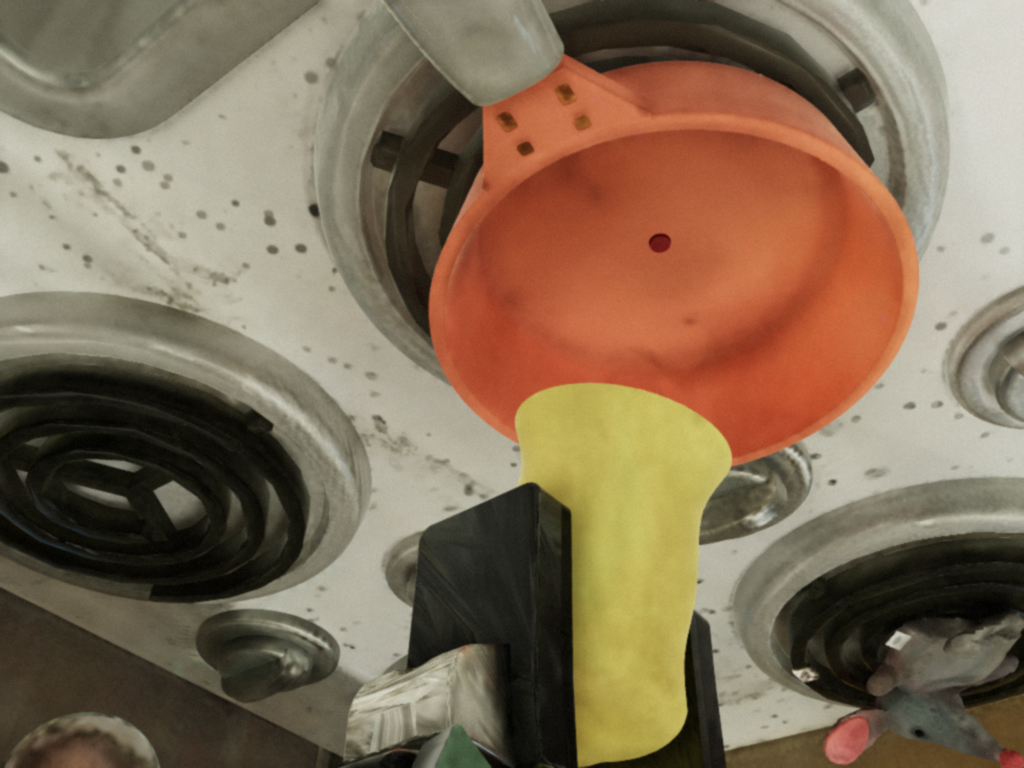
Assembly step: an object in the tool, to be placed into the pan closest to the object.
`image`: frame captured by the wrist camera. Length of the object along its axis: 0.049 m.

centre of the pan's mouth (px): [668, 325]
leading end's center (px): [621, 441]
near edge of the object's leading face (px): [608, 380]
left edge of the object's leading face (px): [517, 427]
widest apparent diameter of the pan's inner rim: 459 px
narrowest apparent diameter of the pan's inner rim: 330 px
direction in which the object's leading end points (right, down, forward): [0.25, -0.82, 0.51]
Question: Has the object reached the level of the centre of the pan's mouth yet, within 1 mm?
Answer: no
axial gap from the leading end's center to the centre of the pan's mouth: 34 mm
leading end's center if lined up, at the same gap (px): [684, 469]
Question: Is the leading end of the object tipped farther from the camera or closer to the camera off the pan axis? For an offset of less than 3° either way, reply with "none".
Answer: closer
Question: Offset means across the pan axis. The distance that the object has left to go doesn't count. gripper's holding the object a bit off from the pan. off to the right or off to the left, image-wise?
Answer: to the left
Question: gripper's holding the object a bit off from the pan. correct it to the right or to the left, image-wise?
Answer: to the right
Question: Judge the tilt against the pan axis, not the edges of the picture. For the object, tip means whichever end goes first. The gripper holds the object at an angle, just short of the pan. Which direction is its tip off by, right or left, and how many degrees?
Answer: Right, 14 degrees
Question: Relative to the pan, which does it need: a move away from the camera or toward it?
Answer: away
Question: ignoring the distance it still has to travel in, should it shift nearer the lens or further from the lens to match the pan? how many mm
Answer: further from the lens, 8 mm
